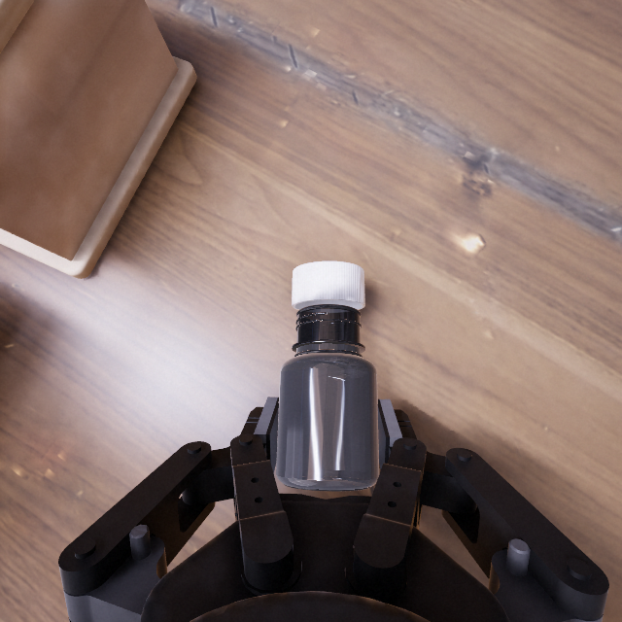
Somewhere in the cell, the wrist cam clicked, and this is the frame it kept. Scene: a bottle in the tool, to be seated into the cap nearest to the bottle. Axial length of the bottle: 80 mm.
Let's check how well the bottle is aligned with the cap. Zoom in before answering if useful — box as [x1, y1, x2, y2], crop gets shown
[200, 280, 470, 550]
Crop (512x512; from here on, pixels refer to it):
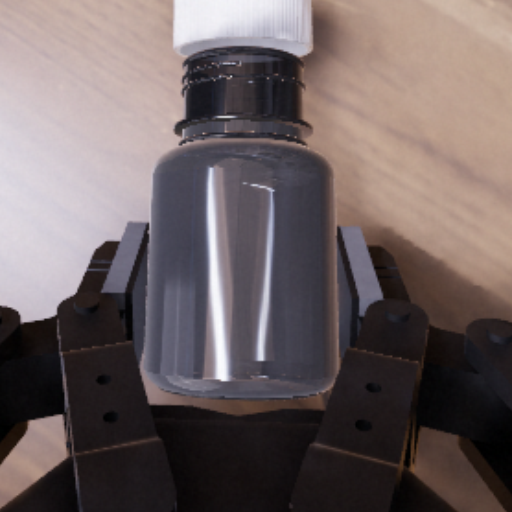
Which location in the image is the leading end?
[243, 63]
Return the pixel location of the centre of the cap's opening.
[242, 50]
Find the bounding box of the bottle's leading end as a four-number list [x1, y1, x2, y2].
[182, 44, 304, 79]
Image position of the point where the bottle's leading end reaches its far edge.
[243, 79]
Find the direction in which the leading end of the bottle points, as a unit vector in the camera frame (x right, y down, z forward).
[0.02, -0.96, 0.29]
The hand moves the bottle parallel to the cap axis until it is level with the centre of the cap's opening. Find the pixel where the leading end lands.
[243, 51]
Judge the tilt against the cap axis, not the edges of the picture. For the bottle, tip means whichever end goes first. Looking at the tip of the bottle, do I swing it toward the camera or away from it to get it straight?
Toward
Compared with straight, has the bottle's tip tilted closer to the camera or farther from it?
Farther from the camera.
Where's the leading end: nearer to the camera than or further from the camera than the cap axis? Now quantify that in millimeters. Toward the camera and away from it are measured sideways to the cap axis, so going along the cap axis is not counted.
Hard to tell from this view: probably between 7.0 mm nearer and 4.0 mm further. I'd look again from closer, or from another side.
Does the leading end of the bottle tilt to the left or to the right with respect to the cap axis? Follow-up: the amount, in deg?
1° right
